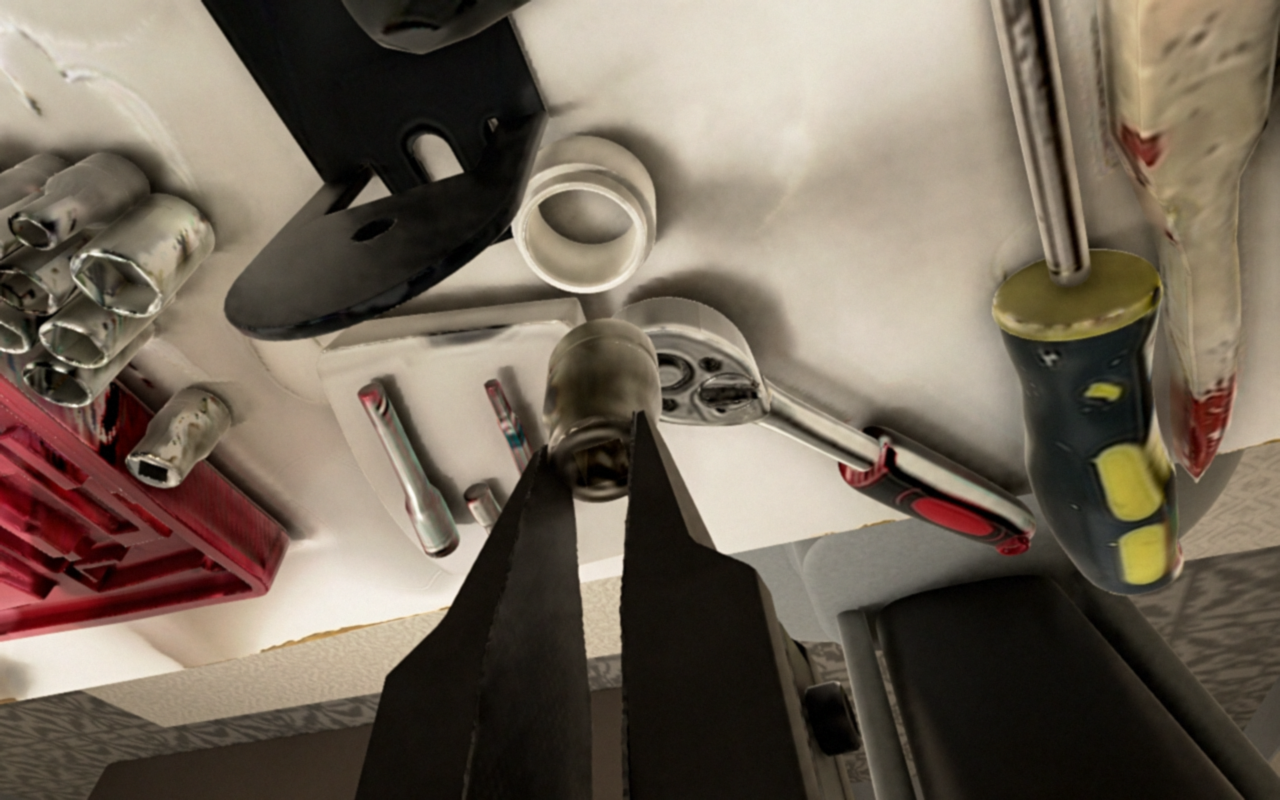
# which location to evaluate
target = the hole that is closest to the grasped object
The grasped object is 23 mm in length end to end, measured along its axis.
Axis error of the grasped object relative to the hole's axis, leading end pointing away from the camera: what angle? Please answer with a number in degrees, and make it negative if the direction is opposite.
0.8
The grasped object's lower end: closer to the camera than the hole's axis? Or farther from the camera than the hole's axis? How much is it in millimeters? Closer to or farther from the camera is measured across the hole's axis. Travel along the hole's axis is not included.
Farther, 7 mm
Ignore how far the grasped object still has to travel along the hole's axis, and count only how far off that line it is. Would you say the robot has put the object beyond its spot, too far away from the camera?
Yes
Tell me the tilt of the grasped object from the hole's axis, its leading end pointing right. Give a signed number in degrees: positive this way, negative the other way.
-4.3
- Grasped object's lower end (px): (603, 367)
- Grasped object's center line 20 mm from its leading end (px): (607, 456)
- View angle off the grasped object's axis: 39.4 deg
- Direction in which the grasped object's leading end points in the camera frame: [-0.07, -0.67, 0.74]
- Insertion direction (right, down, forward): [0.00, -0.68, 0.74]
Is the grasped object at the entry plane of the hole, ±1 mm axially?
No
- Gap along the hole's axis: 28 mm
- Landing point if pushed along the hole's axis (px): (609, 278)
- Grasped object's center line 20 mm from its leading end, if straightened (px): (596, 456)
